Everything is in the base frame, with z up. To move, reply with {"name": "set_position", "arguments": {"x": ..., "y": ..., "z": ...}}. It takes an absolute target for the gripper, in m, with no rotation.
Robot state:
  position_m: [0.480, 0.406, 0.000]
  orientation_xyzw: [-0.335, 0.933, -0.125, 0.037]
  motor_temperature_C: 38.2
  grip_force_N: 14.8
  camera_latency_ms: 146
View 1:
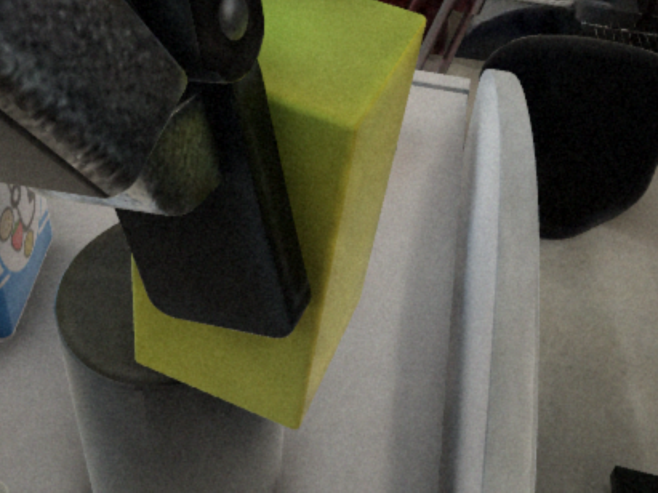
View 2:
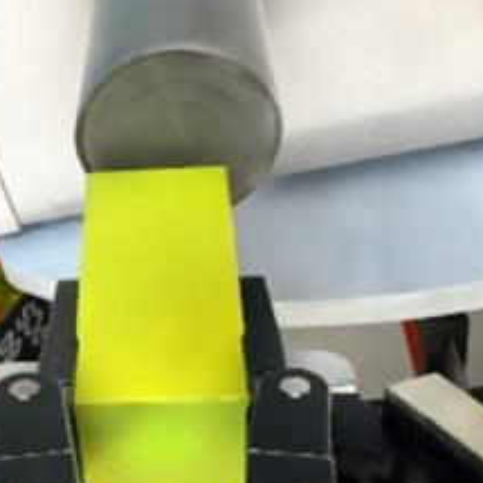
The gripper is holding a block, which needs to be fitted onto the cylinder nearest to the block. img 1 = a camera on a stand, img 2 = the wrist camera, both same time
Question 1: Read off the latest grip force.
14.8 N

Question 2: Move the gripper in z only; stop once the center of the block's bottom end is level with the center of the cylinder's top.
{"name": "set_position", "arguments": {"x": 0.480, "y": 0.406, "z": -0.003}}

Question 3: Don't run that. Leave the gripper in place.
{"name": "set_position", "arguments": {"x": 0.480, "y": 0.406, "z": 0.000}}
